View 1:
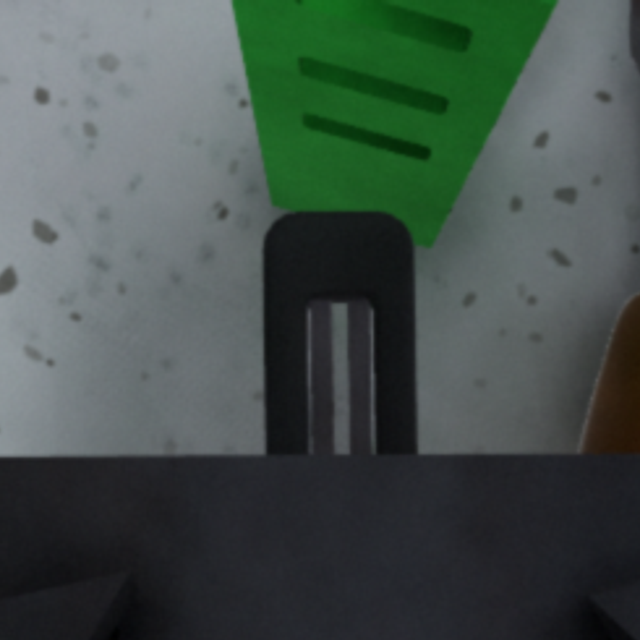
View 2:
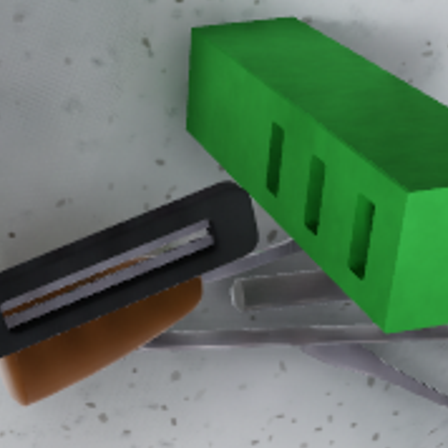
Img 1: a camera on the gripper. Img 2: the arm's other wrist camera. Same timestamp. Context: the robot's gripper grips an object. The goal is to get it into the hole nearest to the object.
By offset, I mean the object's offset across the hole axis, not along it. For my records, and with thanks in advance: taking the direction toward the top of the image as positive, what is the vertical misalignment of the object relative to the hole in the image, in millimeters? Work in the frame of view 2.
-1.6 mm
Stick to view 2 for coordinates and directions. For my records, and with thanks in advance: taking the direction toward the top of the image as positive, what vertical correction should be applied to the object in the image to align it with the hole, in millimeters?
+1.6 mm
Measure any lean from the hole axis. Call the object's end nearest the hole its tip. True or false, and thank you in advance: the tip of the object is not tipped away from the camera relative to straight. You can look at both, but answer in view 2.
True
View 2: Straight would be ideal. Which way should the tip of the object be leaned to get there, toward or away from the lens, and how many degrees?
Away from the lens, 4°
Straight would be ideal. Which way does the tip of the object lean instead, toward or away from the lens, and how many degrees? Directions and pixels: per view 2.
Toward the lens, 4°
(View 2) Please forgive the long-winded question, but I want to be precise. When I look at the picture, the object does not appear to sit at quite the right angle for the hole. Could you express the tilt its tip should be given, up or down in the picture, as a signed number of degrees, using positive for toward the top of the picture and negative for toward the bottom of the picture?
-14°
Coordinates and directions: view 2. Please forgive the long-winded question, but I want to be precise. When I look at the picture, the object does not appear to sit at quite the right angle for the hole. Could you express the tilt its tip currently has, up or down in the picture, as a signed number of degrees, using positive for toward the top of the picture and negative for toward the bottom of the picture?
+14°
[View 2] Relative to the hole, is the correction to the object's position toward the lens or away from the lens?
Away from the lens
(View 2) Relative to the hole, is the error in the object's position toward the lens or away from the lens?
Toward the lens
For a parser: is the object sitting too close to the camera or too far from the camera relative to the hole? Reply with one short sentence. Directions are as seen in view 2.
It is too close to the camera.
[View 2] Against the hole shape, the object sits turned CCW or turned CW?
CCW
